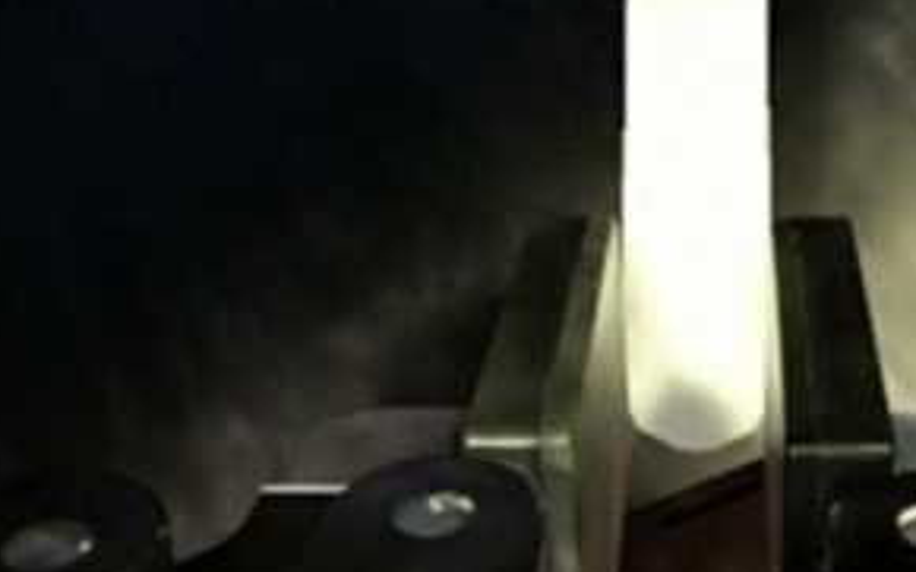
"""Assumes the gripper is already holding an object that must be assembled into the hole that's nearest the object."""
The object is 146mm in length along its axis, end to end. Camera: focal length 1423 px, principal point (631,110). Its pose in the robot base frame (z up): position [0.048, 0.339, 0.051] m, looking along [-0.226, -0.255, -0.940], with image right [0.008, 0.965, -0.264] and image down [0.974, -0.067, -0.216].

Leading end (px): (699,446)
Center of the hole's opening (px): (722,500)
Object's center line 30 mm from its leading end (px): (689,120)
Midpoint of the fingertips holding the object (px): (693,323)
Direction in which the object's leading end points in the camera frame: [0.04, 0.94, 0.33]
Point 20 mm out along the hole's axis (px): (623,311)
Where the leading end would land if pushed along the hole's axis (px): (727,499)
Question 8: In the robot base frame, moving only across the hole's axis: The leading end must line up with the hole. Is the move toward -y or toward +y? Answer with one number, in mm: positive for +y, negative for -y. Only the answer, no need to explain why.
0
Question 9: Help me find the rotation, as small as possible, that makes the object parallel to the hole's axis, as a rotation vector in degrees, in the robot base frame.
[13, 2, 20]
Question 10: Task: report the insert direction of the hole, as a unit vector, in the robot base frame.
[0.79, 0.30, -0.54]
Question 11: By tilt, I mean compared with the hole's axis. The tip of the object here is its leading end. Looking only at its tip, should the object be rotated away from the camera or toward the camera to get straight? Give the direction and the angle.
Toward the camera, 8°
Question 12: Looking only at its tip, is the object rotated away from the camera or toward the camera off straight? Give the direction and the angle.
Away from the camera, 8°
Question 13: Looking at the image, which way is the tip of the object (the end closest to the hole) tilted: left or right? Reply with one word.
left
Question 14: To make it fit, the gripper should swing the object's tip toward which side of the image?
Right
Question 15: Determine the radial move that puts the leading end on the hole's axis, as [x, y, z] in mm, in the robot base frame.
[0.0, -0.4, -0.2]
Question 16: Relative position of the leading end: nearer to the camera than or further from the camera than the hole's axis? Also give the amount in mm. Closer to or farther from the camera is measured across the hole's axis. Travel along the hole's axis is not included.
0 mm
